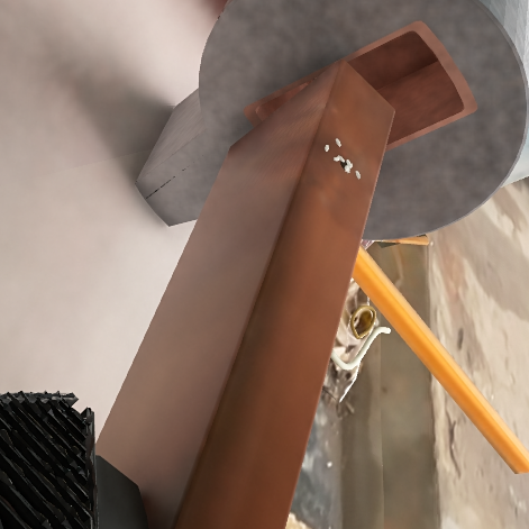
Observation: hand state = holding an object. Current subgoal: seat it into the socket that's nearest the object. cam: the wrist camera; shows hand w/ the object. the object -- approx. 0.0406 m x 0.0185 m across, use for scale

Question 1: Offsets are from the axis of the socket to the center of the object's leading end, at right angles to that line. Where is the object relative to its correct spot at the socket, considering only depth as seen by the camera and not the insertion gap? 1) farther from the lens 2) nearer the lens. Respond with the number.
1
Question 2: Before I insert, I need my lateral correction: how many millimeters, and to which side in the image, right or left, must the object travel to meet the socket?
9.4 mm, right
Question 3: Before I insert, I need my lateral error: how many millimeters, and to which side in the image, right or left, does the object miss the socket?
9.4 mm, left
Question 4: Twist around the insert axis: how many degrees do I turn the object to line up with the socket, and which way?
12°, clockwise
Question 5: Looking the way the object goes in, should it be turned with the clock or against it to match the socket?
With it
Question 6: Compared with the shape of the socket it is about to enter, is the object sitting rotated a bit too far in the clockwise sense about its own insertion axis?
No
